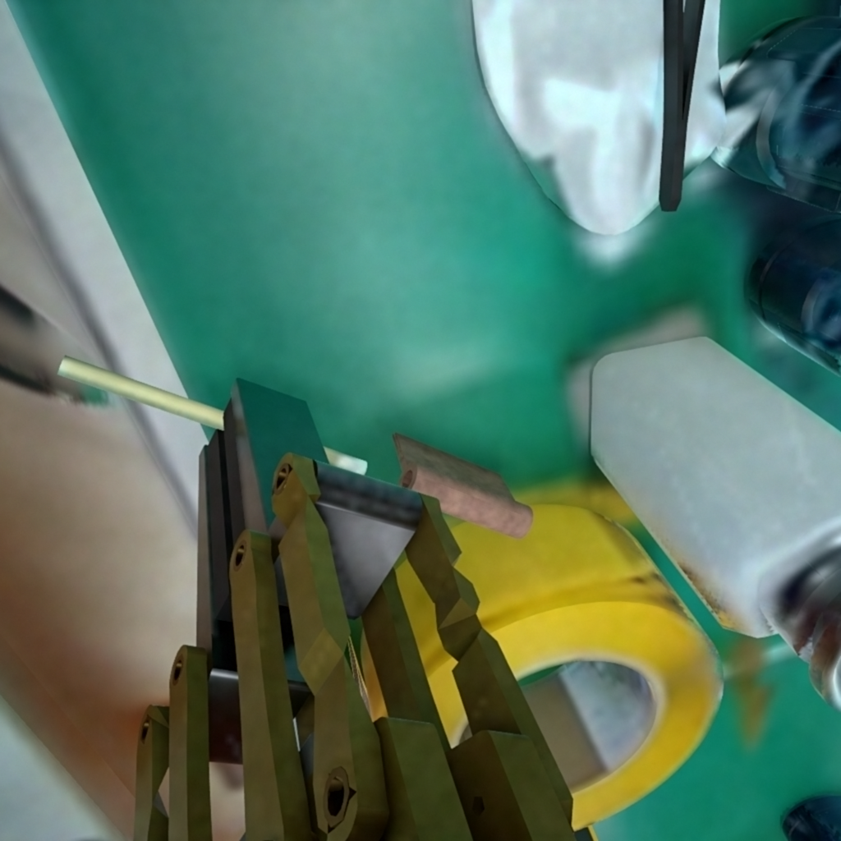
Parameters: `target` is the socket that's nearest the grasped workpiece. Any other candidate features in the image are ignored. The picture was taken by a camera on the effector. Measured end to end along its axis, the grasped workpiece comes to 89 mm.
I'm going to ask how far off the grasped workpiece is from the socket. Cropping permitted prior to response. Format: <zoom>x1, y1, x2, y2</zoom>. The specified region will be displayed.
<zoom>310, 400, 440, 530</zoom>
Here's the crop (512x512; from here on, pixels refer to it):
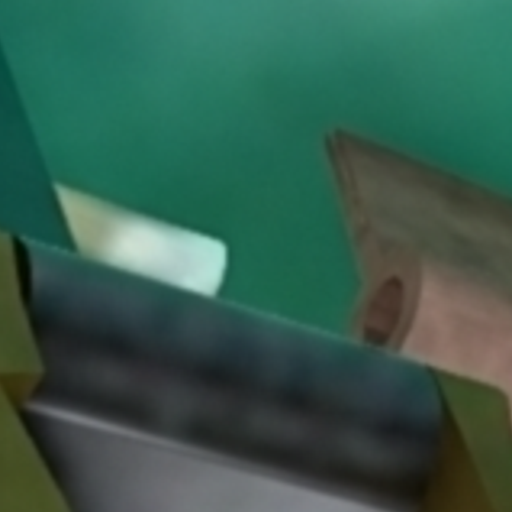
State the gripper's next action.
Move the grasped workpiece 0.0020 m up in the image and 0.0026 m closer to the camera. Then slide it straight in.
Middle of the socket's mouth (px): (383, 313)
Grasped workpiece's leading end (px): (209, 275)
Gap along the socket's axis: 0.0141 m
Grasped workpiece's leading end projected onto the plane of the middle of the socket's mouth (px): (362, 331)
